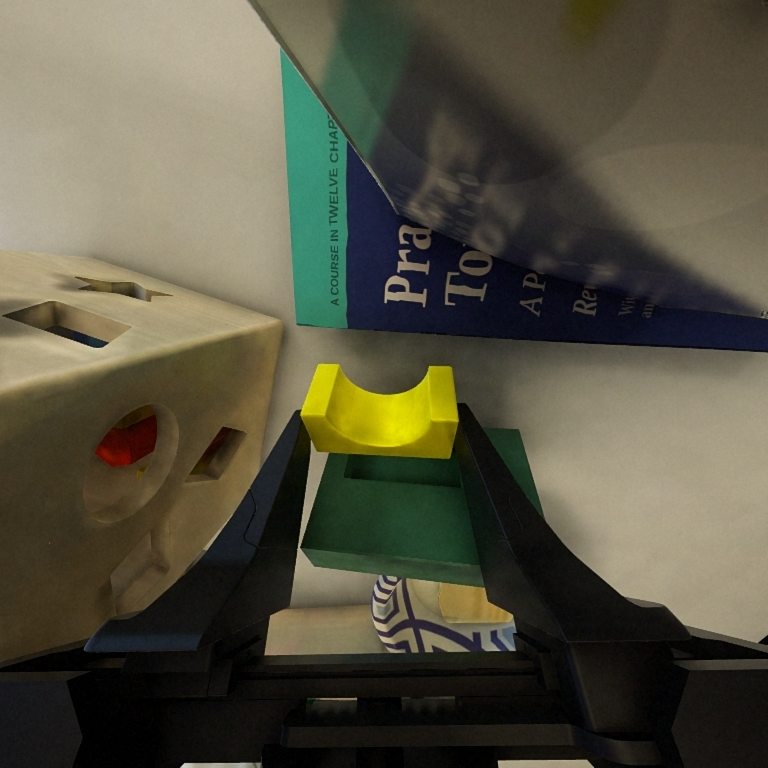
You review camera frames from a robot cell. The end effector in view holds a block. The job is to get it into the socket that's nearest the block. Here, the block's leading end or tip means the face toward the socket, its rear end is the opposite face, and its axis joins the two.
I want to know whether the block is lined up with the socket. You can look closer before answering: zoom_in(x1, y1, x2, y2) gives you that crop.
zoom_in(260, 320, 540, 600)
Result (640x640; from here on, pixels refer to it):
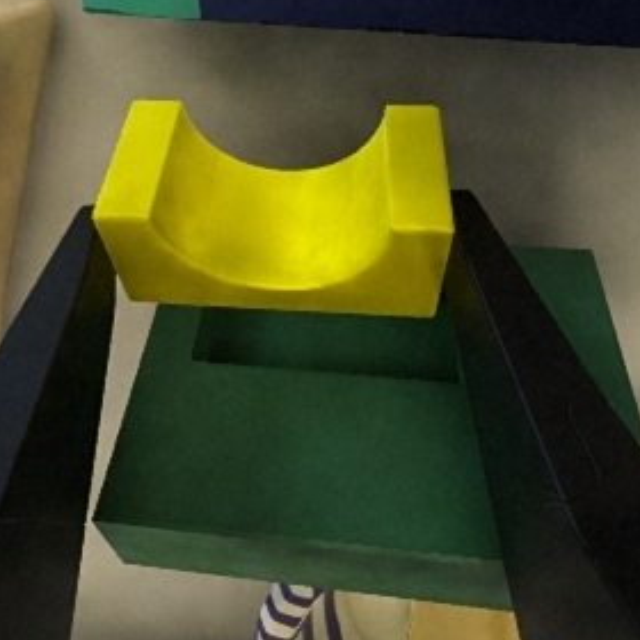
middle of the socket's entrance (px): [332, 310]
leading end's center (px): [284, 248]
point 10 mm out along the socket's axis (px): [331, 285]
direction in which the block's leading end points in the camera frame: [0.05, 0.69, 0.72]
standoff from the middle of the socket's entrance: 24.7 mm
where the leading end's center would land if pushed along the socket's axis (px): [290, 314]
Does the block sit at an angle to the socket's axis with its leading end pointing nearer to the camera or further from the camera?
further
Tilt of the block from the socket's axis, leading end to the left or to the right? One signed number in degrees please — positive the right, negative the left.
0
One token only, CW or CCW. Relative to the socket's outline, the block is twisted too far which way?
CCW
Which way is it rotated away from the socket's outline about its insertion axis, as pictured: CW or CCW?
CCW
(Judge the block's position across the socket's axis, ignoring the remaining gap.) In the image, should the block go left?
No
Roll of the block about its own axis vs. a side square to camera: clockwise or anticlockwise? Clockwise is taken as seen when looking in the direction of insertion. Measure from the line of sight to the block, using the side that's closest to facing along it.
clockwise
